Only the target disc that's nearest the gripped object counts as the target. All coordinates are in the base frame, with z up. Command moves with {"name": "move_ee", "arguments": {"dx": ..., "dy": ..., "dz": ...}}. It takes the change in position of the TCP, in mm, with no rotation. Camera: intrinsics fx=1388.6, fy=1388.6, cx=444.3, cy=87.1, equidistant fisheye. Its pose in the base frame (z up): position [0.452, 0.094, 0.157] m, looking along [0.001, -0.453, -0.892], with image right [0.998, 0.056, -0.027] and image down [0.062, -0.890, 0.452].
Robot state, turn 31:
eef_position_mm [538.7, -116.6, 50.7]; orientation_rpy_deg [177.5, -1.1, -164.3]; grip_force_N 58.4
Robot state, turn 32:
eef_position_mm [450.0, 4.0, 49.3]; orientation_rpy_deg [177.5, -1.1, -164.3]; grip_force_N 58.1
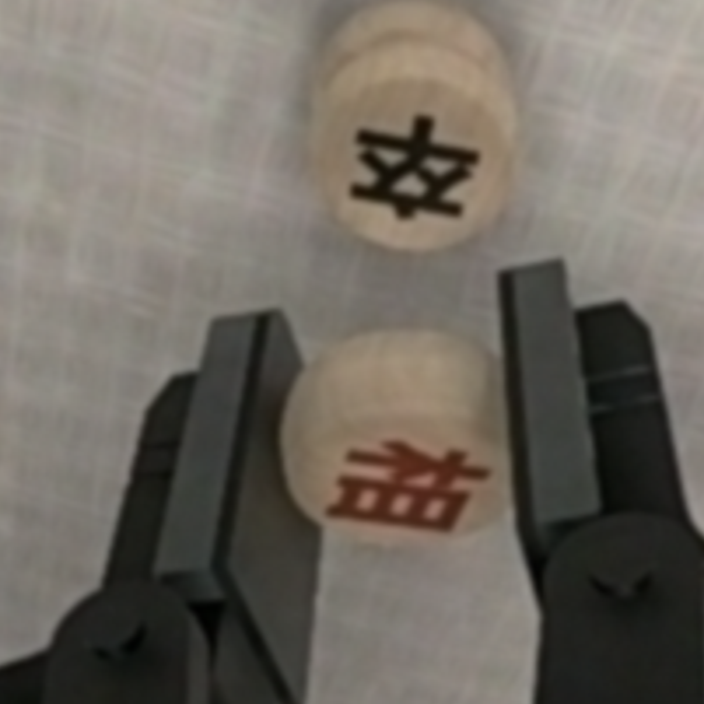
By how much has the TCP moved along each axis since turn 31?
[-88.7, 120.6, -1.4]

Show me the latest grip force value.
58.1 N

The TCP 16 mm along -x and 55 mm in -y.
{"name": "move_ee", "arguments": {"dx": -16.0, "dy": -55.0, "dz": 0.0}}
